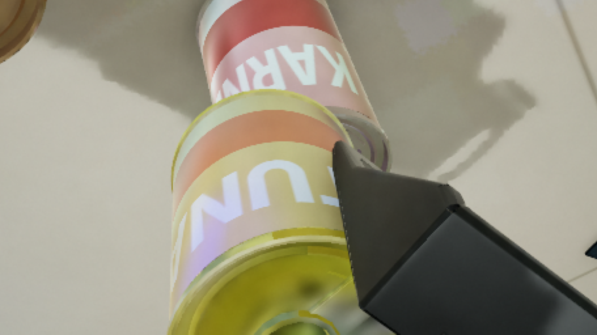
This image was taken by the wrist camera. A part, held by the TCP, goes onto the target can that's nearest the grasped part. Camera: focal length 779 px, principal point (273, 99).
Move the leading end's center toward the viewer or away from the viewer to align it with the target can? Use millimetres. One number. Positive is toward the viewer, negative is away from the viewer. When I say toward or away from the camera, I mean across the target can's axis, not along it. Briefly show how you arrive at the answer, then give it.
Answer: Leading end at (264, 174), target can at (311, 176)
Gap along the axis ≈ 12.0 mm
Pushed straight on, it lands at (256, 145)
Its miss has a component of 45.0 px toward the viewer
Scale that way ≈ 2.16 px/mm
Offset = 45.0 / 2.16 = 20.8 mm
So: -20.8
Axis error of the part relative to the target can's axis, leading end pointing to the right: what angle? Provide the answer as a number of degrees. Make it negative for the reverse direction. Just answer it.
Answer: +1
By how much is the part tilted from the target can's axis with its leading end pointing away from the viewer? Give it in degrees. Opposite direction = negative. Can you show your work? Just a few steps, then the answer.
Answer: If it were straight, the part would be seen about 49° from end-on
It's seen about 28° from end-on
Its tail end leans 49 - 28 = 21° toward the viewer, so its leading end points away from the viewer
So: +21
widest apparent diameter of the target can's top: 168 px
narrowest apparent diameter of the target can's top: 109 px
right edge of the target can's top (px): (393, 152)
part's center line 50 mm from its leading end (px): (284, 274)
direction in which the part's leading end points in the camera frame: [-0.10, -0.37, 0.92]
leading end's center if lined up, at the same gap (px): (321, 204)
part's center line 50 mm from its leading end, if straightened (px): (304, 325)
